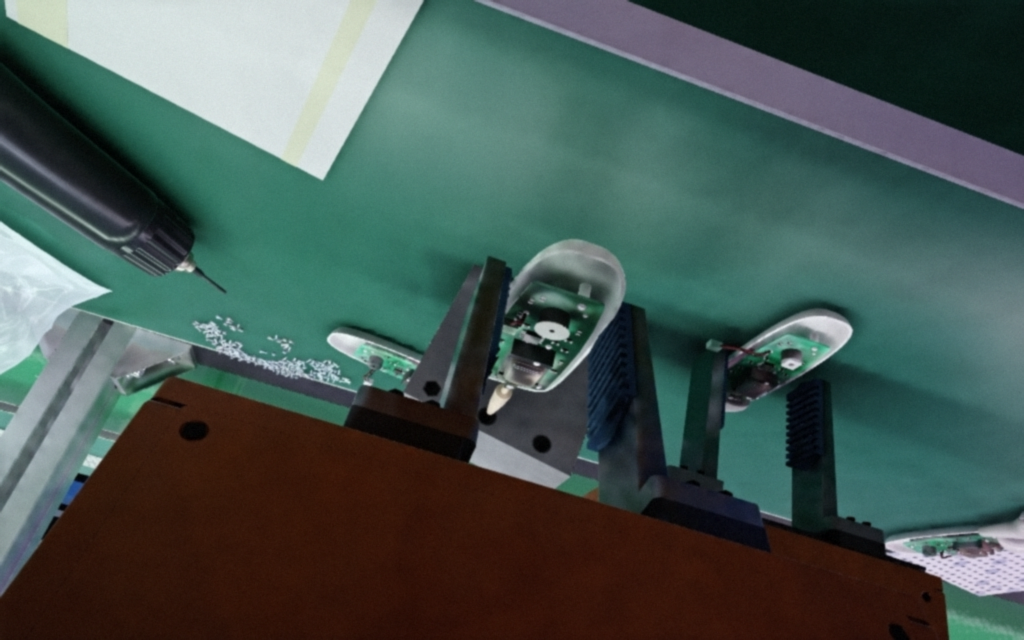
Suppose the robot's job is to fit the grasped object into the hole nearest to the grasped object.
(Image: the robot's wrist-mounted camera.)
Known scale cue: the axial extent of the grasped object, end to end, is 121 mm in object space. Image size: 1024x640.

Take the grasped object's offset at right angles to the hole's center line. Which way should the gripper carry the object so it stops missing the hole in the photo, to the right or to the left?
It should carry it to the right.
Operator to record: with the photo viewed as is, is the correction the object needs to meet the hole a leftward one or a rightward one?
Rightward
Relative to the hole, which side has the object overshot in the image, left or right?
Left
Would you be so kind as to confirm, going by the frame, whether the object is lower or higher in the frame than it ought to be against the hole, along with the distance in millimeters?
Lower, 1.7 mm
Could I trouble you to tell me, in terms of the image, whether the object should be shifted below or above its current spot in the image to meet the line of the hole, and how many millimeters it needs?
Above, 1.7 mm
